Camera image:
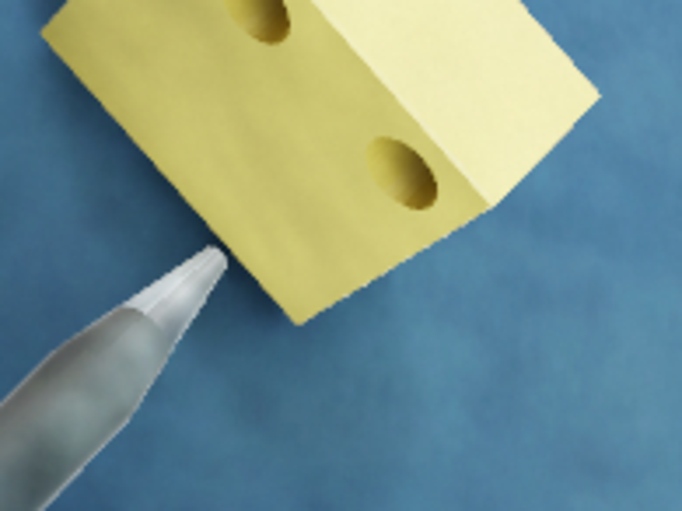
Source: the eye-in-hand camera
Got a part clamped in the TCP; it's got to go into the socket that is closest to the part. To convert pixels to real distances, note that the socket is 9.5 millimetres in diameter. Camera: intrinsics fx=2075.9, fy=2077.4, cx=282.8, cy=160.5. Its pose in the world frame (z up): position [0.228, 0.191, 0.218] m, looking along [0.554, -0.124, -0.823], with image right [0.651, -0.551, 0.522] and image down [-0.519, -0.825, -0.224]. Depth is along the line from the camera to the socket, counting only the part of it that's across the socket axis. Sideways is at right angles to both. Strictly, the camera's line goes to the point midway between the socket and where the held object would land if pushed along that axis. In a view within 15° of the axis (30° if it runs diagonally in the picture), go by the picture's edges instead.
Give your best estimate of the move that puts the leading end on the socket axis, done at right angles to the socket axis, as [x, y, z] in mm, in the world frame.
[0.4, -6.3, 3.9]

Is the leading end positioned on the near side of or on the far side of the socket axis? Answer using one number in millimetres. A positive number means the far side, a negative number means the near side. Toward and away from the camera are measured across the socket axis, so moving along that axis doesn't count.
2

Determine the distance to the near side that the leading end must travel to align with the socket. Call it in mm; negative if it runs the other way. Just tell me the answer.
2

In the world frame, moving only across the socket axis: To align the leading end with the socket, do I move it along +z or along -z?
+z

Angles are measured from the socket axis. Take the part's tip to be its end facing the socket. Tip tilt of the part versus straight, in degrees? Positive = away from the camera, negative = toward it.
+6°

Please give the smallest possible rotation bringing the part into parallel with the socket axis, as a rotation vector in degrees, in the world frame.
[0, -6, -1]

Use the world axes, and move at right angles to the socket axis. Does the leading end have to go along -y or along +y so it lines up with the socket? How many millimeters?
-y, 6 mm

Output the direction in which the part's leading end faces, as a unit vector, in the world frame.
[0.99, 0.07, -0.11]
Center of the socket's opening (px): (401,173)
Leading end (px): (215,258)
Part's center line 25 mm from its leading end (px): (64,412)
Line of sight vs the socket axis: 55°
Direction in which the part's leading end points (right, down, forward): [0.55, -0.55, 0.63]
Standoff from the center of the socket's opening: 22 mm
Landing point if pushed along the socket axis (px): (346,134)
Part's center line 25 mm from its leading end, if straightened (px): (49,415)
